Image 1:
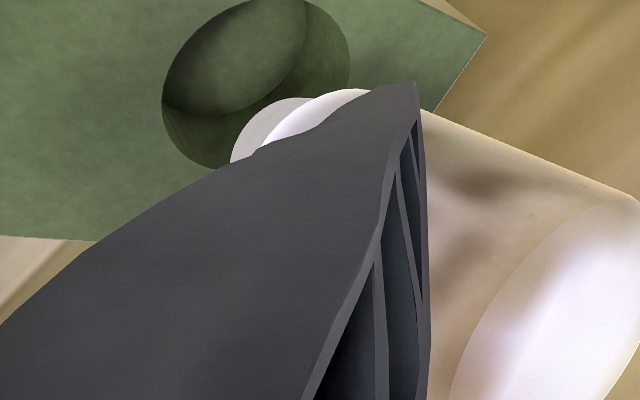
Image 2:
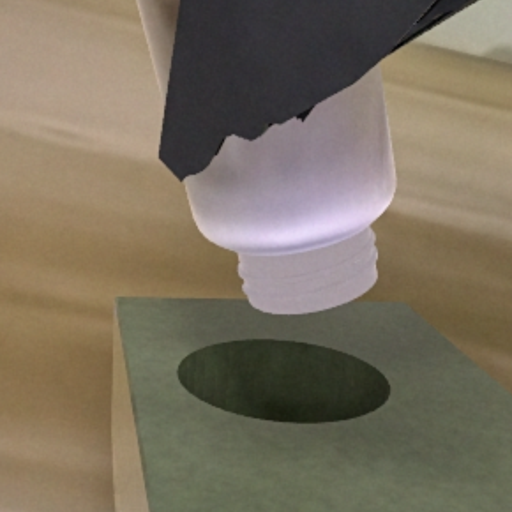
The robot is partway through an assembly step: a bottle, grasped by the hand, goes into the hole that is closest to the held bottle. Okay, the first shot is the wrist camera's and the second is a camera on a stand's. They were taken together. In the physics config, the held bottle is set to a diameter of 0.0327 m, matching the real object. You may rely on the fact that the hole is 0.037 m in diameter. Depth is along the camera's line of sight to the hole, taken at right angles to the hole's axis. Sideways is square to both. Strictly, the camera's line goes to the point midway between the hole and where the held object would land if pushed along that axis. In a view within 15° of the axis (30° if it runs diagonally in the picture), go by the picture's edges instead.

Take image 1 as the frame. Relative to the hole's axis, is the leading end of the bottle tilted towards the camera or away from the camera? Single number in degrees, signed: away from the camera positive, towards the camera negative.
12

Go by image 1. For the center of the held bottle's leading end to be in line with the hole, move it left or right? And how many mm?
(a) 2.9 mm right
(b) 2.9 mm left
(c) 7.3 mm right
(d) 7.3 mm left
a

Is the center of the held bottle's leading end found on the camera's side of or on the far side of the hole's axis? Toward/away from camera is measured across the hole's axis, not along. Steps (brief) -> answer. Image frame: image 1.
Image 1: leading end at [288, 161], hole at [261, 92]
Image 2: leading end at [312, 285], hole at [284, 376]
Let g be the gap along the axis, d the offset away from image 1's camera, and s the offset to the right in image 1
s ≈ -2.9 mm
In image 1 it looks 11.8 mm out along the axis: 0.65 g + 0.76 d + 0.01 s = 11.8
In image 2 it looks 15.7 mm out along the axis: 0.93 g + 0.36 d + 0.11 s = 15.7
Solving: g = 16.7 mm, d = 1.2 mm
Final answer: far side
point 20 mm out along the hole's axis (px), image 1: [308, 159]
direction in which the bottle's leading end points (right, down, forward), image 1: [-0.54, -0.39, 0.75]
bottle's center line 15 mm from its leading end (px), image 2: [295, 199]
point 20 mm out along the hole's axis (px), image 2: [295, 265]
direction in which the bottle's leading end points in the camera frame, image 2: [0.19, 0.88, 0.45]
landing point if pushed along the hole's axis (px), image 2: [302, 377]
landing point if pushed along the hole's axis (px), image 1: [251, 105]

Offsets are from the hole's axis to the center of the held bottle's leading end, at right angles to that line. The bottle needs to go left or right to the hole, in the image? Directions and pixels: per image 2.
Left
